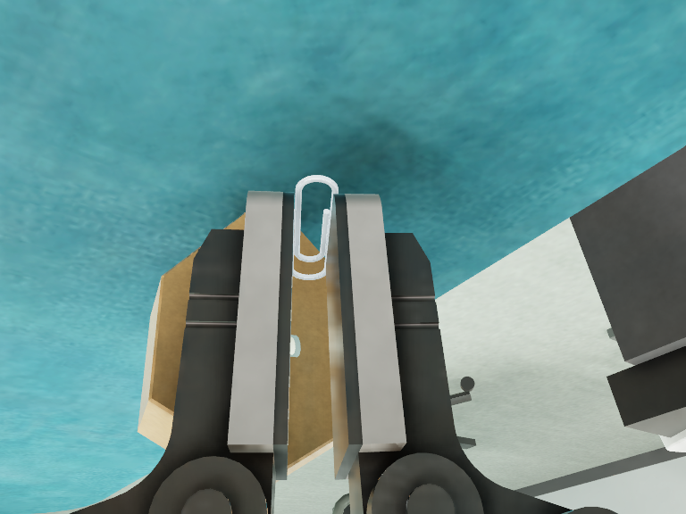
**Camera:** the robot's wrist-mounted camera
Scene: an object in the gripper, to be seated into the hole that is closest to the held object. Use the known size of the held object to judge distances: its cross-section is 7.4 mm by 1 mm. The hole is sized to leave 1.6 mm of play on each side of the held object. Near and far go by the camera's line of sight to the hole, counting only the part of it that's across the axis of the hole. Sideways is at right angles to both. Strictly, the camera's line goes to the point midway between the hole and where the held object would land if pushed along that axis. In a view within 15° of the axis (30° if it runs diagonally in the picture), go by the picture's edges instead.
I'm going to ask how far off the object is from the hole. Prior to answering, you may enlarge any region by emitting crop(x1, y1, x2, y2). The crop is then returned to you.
crop(180, 130, 460, 410)
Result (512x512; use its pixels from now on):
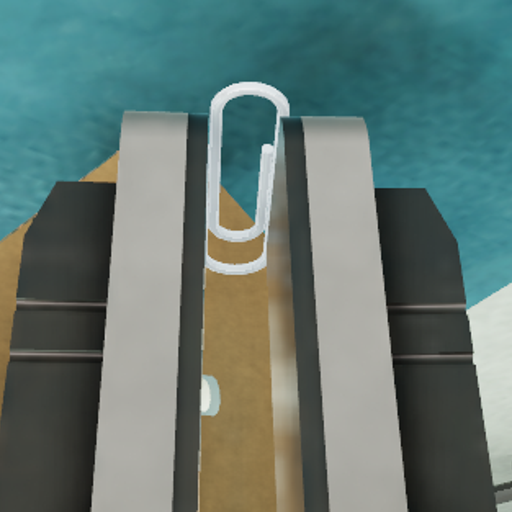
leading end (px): (233, 272)
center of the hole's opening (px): (166, 391)
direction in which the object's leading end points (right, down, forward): [-0.08, 0.56, 0.83]
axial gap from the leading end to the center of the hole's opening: 23.5 mm
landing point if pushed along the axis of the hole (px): (166, 375)
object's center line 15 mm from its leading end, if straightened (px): (289, 186)
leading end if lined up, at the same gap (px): (234, 289)
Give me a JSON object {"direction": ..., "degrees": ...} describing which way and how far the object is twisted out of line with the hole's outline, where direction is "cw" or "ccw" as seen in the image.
{"direction": "cw", "degrees": 4}
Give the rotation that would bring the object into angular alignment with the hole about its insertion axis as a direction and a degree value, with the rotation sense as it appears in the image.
anticlockwise 4 deg
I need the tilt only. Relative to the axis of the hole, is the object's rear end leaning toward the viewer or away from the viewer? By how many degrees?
toward, 9°
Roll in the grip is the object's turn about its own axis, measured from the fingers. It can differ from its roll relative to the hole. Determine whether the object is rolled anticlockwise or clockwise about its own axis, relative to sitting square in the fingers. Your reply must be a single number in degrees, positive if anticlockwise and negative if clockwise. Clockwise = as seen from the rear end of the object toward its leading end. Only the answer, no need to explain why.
-1
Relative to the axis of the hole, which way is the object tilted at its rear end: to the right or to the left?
left
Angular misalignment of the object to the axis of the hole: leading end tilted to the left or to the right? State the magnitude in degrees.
right, 15°
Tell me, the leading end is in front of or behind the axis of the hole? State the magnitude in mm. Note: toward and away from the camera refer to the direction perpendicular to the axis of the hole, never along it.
behind, 1.7 mm
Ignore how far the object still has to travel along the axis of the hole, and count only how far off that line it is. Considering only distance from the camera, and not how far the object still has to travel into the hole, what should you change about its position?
Move it closer to the camera
